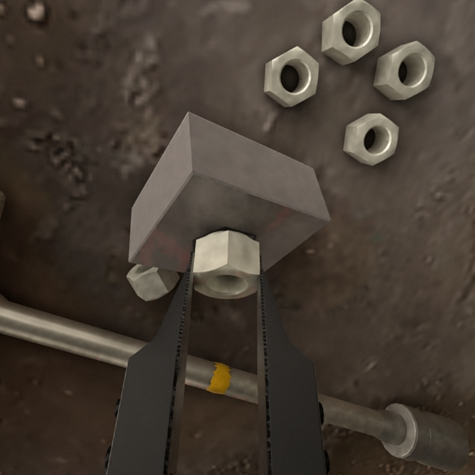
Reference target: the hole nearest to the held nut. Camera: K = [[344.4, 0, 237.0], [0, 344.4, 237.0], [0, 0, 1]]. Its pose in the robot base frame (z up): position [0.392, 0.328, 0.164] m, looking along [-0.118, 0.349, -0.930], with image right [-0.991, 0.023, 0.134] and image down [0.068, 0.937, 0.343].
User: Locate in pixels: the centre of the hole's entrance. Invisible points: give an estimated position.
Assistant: x=224, y=247
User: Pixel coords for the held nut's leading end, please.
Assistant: x=227, y=247
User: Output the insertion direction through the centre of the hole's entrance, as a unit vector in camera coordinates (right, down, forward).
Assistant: [-0.12, -0.82, 0.55]
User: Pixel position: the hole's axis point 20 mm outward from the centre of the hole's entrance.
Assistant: x=230, y=299
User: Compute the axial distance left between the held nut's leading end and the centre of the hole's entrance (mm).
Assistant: 5.5
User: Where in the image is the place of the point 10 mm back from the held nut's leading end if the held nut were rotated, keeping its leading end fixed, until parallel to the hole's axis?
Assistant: x=230, y=274
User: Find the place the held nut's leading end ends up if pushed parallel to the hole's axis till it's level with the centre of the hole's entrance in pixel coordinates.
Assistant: x=225, y=233
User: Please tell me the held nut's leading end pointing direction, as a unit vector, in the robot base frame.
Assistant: [-0.13, -0.56, -0.82]
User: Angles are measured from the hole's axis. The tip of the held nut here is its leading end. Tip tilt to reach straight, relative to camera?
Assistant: 2° toward the camera.
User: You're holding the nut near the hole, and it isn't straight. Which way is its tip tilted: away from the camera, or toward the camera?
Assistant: away
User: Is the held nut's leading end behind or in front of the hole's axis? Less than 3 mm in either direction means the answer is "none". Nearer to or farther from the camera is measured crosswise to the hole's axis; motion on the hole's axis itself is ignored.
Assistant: in front
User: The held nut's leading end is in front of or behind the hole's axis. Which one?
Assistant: in front
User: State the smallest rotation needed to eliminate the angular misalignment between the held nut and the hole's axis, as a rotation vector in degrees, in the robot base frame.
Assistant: [-1, -6, 4]
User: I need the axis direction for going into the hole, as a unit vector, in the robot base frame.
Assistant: [0.00, -0.58, -0.81]
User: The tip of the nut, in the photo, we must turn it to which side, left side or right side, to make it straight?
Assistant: left
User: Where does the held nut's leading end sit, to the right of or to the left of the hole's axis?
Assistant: right
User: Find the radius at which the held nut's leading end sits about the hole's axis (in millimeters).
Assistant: 8.7
